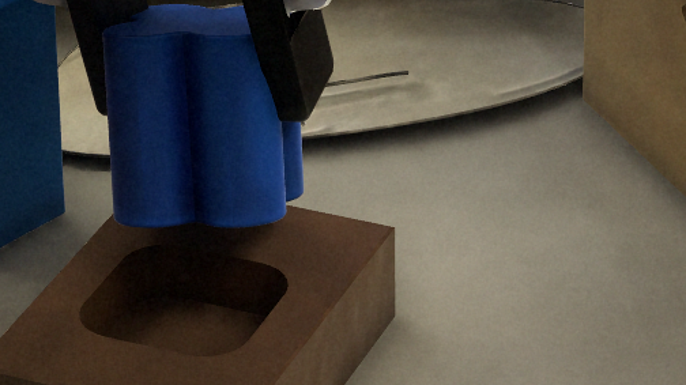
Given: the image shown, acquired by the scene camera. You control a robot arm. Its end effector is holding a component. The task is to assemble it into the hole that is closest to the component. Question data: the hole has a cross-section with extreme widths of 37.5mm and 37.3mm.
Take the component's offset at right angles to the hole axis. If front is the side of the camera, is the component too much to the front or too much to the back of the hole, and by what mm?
Too much to the back, 17.8 mm.
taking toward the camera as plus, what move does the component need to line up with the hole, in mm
+17.8 mm
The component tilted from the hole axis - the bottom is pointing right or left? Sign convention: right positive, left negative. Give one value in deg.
1.5
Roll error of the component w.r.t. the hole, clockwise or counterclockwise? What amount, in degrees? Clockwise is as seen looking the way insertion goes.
counterclockwise, 11.8°
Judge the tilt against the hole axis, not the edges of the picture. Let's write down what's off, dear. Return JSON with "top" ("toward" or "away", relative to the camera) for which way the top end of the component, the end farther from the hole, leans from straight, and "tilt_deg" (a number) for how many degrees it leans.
{"top": "away", "tilt_deg": 17.4}
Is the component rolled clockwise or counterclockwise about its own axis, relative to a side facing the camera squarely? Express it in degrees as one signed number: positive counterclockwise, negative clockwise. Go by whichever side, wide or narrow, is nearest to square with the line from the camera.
-14.4
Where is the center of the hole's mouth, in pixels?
(184, 298)
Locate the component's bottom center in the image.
(210, 207)
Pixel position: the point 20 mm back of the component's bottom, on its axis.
(204, 114)
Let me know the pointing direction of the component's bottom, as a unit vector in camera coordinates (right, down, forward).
[0.05, 0.97, 0.23]
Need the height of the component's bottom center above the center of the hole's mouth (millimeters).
11.2 mm
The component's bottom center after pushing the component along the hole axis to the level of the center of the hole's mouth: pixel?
(212, 252)
